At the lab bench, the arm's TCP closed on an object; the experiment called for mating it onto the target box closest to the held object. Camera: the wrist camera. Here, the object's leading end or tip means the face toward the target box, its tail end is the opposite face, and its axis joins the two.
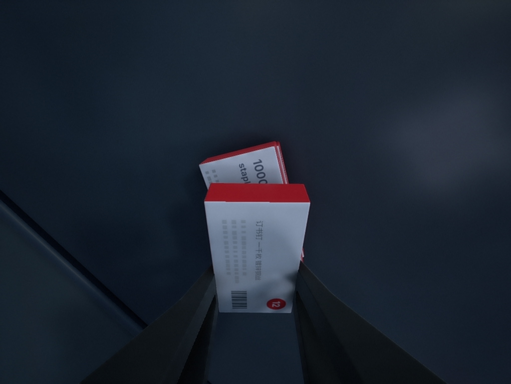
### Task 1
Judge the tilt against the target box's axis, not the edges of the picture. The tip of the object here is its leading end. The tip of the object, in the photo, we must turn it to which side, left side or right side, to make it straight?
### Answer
right
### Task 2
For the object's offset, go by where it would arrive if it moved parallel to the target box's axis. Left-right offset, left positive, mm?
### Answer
-3 mm
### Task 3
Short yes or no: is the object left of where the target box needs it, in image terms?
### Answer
No
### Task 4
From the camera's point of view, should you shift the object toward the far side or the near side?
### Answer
The near side
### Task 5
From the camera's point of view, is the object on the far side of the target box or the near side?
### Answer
The far side
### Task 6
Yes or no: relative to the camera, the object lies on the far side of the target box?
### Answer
Yes
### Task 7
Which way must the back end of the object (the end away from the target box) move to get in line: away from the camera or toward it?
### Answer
Toward it
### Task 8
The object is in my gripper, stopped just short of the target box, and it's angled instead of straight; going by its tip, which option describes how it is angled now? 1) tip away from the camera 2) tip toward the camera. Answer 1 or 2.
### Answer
2
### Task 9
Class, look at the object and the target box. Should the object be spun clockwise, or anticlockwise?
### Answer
anticlockwise
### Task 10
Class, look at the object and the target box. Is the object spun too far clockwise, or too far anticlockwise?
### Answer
clockwise
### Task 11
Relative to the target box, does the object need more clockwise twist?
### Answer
No.
